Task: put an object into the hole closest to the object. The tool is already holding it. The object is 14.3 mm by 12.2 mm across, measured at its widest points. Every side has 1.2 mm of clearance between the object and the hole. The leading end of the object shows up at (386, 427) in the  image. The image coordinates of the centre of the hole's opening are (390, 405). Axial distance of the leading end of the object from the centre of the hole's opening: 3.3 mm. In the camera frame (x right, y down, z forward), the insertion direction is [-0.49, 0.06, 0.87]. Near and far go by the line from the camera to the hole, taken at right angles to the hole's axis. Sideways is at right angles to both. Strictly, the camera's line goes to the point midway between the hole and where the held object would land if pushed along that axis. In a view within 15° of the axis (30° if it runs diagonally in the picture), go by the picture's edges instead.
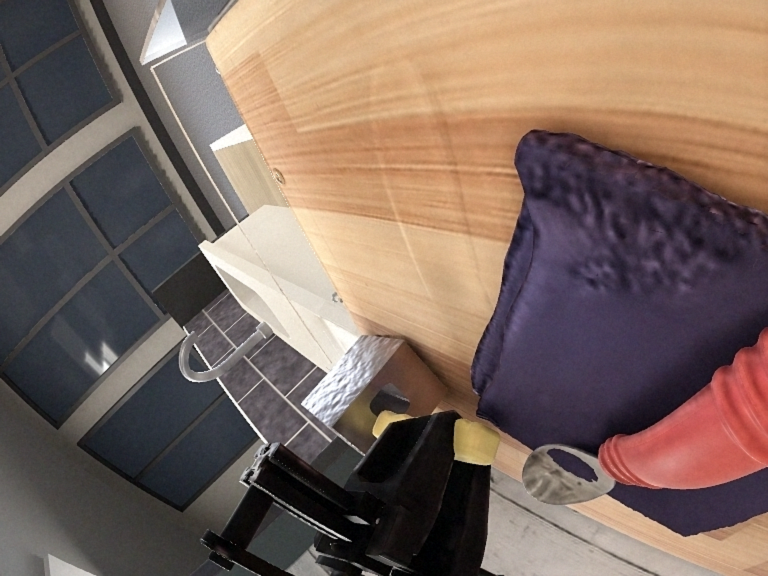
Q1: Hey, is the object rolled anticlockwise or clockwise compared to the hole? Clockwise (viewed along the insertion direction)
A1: anticlockwise
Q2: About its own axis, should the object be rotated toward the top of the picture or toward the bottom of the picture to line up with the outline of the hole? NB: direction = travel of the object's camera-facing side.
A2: up
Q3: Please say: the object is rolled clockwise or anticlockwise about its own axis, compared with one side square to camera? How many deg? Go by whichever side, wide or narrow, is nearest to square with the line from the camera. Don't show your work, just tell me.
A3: clockwise, 10 degrees
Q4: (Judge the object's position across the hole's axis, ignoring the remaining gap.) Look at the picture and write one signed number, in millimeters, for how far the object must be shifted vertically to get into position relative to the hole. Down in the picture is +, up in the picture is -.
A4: -8.8 mm
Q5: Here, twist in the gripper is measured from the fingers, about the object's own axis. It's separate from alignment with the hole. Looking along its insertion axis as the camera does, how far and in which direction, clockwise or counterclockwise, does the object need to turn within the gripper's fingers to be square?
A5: It needs to turn 14° clockwise in the fingers.
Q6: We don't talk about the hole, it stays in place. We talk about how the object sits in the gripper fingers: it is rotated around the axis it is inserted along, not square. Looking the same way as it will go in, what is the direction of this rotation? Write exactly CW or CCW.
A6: CCW
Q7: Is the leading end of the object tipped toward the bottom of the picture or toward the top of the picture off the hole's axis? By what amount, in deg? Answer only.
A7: down, 9 degrees
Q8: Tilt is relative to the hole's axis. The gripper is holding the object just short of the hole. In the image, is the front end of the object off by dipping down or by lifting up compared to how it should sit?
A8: down
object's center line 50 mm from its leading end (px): (477, 442)
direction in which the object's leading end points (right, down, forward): [-0.54, 0.20, 0.82]
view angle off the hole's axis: 33 degrees
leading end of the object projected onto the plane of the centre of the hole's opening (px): (382, 425)
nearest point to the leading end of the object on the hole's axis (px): (394, 407)
